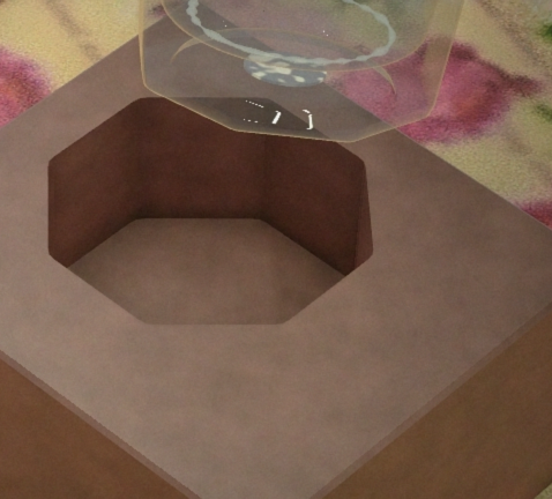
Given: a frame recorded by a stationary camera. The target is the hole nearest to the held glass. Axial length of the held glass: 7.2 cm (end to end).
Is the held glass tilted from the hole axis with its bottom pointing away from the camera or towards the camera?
Towards

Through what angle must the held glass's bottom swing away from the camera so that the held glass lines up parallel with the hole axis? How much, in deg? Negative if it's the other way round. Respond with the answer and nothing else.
+20.7

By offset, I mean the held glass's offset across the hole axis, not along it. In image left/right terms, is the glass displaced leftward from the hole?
No

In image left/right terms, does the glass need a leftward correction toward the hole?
Yes

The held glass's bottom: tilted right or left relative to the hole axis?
Left

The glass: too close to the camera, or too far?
Too far

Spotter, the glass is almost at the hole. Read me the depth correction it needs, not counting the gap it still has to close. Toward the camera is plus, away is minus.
+3.5 mm

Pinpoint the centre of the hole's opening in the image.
(208, 207)

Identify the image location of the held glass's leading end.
(282, 83)

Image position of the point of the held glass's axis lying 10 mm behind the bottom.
(291, 24)

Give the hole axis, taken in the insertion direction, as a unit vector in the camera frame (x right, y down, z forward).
[-0.03, 0.70, 0.71]

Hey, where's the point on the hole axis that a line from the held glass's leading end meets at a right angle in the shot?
(214, 94)

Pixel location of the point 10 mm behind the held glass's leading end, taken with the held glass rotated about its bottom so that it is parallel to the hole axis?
(285, 35)

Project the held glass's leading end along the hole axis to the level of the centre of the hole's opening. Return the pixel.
(275, 195)
